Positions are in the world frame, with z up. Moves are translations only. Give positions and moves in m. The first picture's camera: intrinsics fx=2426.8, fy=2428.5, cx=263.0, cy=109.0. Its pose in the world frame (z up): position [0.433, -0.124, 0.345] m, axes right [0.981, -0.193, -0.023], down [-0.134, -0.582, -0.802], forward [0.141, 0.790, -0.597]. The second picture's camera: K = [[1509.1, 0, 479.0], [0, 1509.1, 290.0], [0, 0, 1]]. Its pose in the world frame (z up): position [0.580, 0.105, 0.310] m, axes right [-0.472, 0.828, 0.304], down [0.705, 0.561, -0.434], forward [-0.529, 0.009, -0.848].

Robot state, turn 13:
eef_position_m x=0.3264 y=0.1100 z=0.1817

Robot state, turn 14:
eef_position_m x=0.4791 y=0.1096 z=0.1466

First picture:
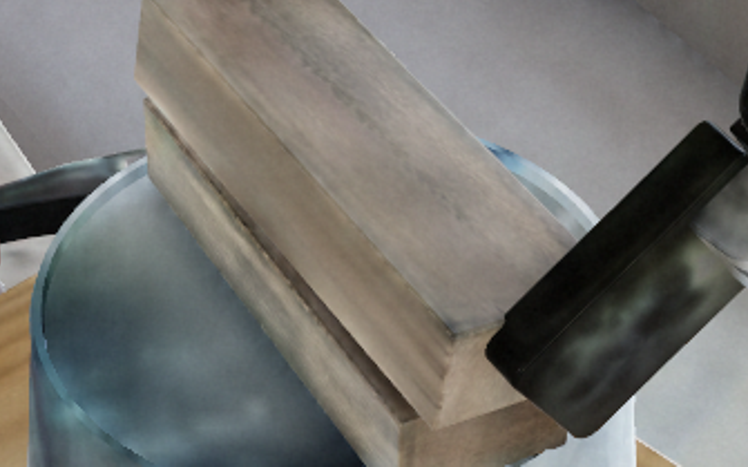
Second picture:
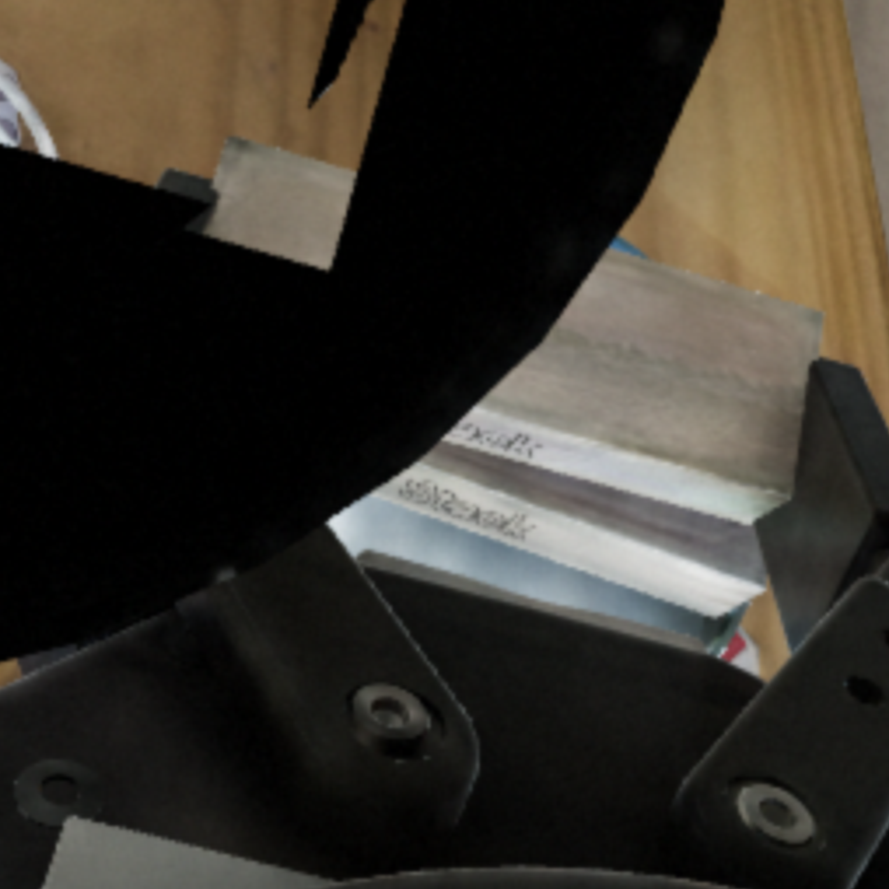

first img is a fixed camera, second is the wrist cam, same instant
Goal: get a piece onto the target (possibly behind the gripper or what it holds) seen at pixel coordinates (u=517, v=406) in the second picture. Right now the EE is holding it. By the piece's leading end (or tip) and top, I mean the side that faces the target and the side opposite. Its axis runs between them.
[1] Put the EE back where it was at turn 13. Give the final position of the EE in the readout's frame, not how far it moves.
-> x=0.3264 y=0.1100 z=0.1817

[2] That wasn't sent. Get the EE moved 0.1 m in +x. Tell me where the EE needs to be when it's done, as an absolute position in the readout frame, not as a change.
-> x=0.5791 y=0.1096 z=0.1466

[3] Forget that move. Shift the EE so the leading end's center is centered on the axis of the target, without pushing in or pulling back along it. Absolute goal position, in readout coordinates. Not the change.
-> x=0.4795 y=0.1168 z=0.1466
